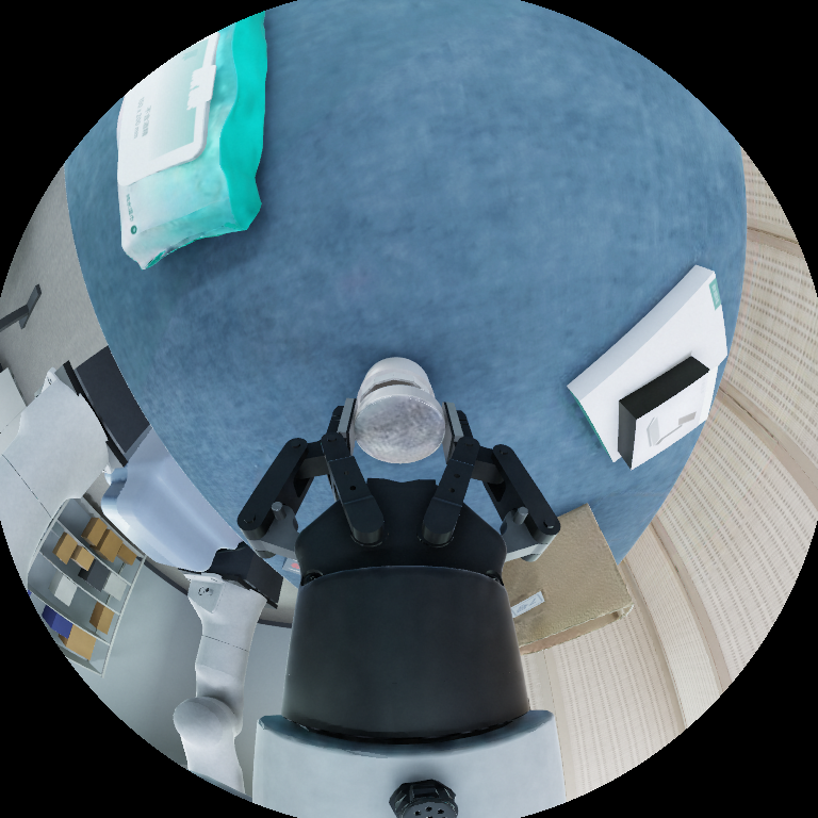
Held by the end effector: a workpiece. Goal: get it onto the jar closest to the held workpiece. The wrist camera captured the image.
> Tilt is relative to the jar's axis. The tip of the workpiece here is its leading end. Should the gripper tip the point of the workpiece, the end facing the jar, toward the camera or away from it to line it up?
Away from it

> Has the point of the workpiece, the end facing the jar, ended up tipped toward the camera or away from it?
Toward the camera

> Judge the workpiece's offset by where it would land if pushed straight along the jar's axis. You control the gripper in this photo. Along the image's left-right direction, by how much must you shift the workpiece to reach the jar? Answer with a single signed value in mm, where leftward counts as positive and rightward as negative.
+2.7 mm

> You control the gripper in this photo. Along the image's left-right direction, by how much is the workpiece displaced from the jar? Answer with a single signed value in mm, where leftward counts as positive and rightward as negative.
-2.7 mm
